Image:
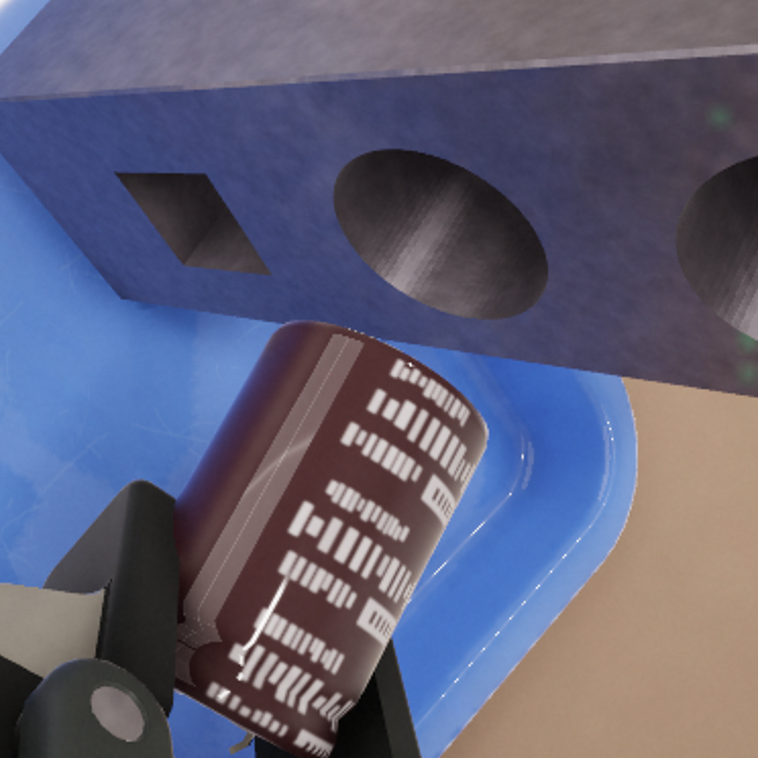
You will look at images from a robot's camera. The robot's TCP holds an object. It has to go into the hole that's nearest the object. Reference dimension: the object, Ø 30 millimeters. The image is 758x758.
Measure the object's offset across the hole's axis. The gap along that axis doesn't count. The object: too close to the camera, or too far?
Too close
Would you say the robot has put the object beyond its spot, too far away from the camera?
No
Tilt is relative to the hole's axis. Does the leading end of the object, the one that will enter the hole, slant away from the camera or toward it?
toward
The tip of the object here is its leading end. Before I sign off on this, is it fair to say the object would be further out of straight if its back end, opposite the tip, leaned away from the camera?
Yes
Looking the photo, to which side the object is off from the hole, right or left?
Right
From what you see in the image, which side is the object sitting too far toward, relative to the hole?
The right
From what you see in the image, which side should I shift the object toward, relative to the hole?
The left
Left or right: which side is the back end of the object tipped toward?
Right
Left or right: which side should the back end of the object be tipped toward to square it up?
Left
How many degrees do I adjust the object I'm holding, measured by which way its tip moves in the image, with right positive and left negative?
3.0°
